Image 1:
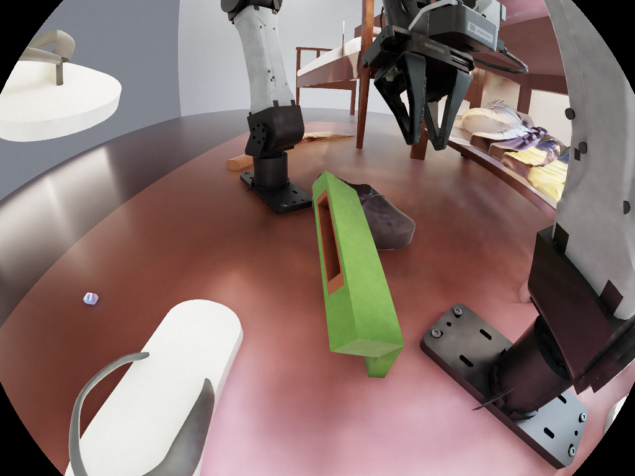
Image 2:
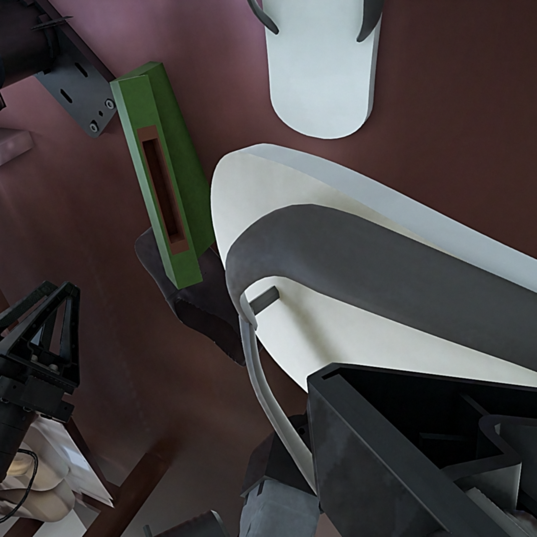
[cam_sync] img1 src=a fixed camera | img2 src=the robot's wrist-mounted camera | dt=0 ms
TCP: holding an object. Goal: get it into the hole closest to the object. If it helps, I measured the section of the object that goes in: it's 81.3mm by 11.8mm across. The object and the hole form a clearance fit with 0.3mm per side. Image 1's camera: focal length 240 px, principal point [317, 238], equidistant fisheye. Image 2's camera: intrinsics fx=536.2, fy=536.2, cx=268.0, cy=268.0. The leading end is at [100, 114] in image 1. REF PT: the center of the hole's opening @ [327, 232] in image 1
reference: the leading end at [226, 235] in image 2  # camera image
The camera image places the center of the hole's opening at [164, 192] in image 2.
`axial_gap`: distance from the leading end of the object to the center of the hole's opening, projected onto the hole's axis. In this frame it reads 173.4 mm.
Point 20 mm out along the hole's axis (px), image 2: [170, 196]

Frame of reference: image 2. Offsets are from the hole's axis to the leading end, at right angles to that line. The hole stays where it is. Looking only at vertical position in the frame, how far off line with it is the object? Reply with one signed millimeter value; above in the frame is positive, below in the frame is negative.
+7.7 mm

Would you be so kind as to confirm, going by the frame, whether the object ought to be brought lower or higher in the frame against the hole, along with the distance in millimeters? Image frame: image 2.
Lower, 7.7 mm
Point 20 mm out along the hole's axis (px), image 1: [305, 221]

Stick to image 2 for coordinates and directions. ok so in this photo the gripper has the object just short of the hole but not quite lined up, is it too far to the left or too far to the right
too far to the left

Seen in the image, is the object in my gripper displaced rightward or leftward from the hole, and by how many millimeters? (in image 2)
Leftward, 10.6 mm
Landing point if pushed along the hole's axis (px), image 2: [150, 183]
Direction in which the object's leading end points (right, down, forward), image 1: [0.85, 0.39, 0.35]

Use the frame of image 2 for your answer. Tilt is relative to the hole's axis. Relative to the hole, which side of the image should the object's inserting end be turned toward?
Right

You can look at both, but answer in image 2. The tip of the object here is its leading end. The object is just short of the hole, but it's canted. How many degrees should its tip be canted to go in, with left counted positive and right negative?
-7°
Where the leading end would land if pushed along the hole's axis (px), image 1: [336, 234]
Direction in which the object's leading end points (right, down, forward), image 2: [-0.51, -0.32, 0.80]

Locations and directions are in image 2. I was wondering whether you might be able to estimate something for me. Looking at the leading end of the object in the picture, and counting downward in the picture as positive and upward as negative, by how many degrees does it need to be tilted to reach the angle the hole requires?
+4°

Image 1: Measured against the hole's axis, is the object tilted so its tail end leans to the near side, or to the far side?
Far side

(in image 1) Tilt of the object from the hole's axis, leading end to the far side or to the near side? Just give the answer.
Near side
